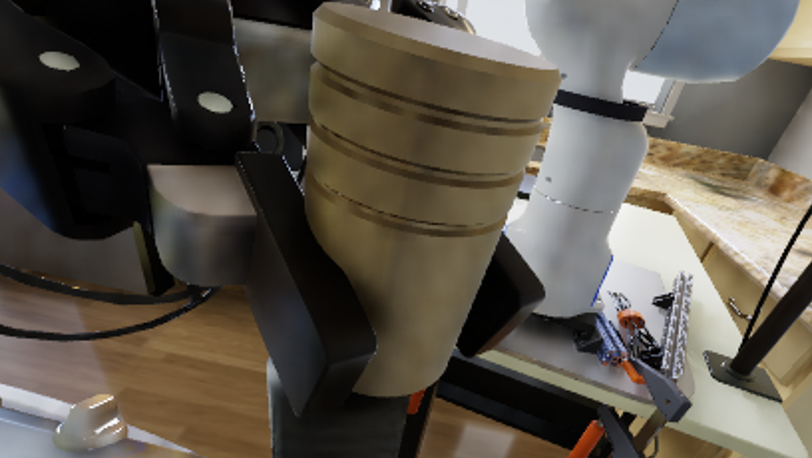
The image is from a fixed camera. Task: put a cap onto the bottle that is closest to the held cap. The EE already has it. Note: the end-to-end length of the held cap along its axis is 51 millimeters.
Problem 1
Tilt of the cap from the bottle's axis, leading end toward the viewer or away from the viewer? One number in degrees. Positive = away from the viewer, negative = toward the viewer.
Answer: 5
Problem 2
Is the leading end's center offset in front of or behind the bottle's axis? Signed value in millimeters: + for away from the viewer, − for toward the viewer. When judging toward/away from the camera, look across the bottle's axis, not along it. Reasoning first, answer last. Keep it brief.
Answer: Leading end at [376, 339], bottle at [343, 364]
Gap along the axis ≈ 4.1 mm
Pushed straight on, it lands at [374, 355]
Its miss has a component of 12.5 px away from the viewer
Scale that way ≈ 3.17 px/mm
Offset = 12.5 / 3.17 = 3.9 mm
Answer: 3.9
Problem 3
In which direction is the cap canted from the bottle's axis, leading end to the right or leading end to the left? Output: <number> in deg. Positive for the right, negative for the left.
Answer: -3
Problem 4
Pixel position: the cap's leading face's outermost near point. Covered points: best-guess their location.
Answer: [372, 396]
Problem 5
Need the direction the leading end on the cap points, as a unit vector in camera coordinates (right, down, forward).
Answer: [-0.21, 0.74, 0.64]
